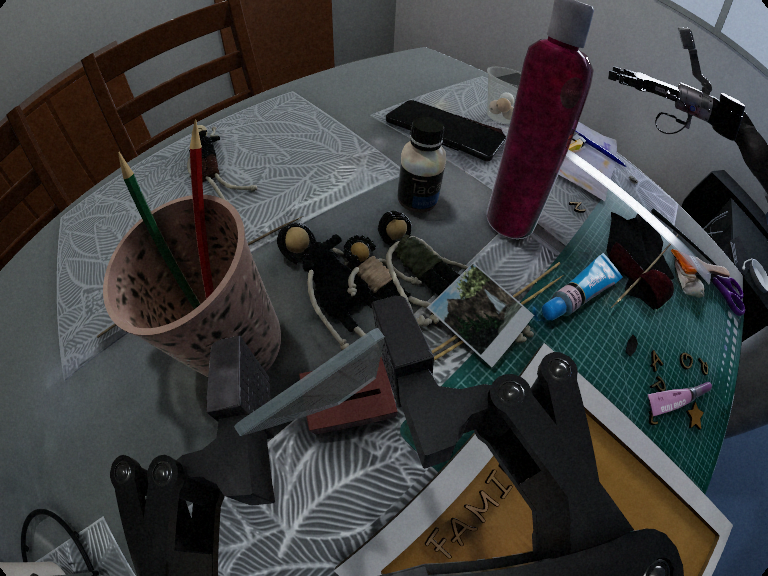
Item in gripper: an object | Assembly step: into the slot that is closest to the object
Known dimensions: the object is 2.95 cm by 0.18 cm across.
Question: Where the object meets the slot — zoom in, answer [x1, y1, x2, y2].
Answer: [270, 270, 420, 420]
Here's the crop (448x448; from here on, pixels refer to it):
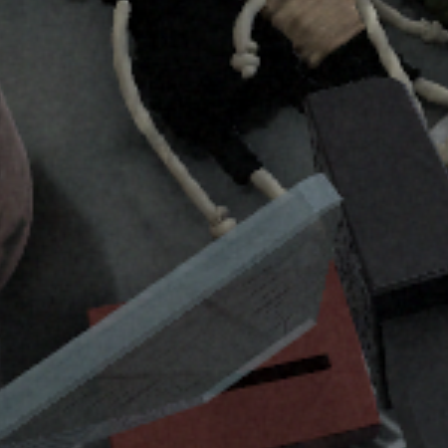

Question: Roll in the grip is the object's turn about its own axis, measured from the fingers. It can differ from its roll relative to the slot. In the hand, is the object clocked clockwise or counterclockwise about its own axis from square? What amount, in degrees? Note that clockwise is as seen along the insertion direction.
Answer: Counterclockwise, 21°

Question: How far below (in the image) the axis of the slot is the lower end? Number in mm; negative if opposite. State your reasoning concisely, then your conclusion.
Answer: Lower end at (259, 360), slot at (261, 376)
Gap along the axis ≈ 5.3 mm
Pushed straight in, it lands at (260, 365)
Its miss has a component of 10.2 px up in the image
Scale that way ≈ 4.31 px/mm
Offset = 10.2 / 4.31 = 2.4 mm
Answer: -2.4

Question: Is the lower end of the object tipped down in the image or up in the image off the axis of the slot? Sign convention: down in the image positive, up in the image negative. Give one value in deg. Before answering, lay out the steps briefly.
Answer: Lower end at (259, 360)
50 mm back along its center line: (244, 358)
If it were straight, that would be at (246, 294)
The difference has a component of 63.0 px down in the image
At about 5.64 px/mm, that's 63.0 / 5.64 = 11.2 mm
Its tail end leans asin(11.2 / 50) = 13° that way, so its lower end points up in the image
Answer: -13

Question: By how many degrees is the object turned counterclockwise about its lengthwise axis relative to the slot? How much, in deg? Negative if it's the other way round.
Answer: 23

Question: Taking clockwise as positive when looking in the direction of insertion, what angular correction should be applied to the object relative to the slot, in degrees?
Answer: 23°
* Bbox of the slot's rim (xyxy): [191, 353, 331, 398]
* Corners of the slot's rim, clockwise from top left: (191, 382), (328, 353), (331, 368), (194, 398)
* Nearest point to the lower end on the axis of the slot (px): (260, 370)
